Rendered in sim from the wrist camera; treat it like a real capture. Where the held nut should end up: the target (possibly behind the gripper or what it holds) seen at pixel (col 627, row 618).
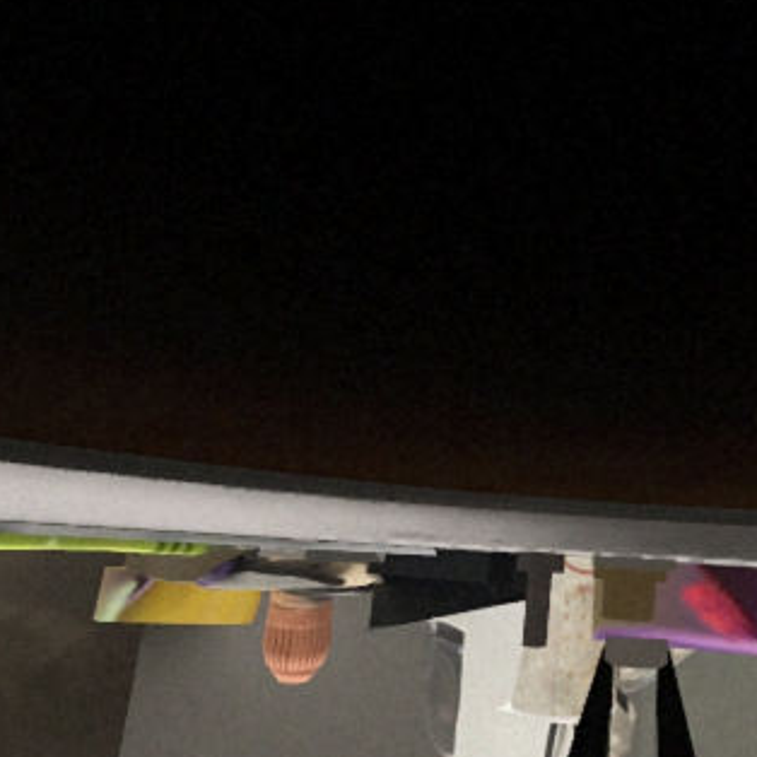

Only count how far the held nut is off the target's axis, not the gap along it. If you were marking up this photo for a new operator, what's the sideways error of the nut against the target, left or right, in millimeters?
Right, 2 mm
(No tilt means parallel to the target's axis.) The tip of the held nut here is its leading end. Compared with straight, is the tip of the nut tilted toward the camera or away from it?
The tip is tilted 8° away from the camera.
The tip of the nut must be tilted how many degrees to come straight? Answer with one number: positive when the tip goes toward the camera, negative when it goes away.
+8°
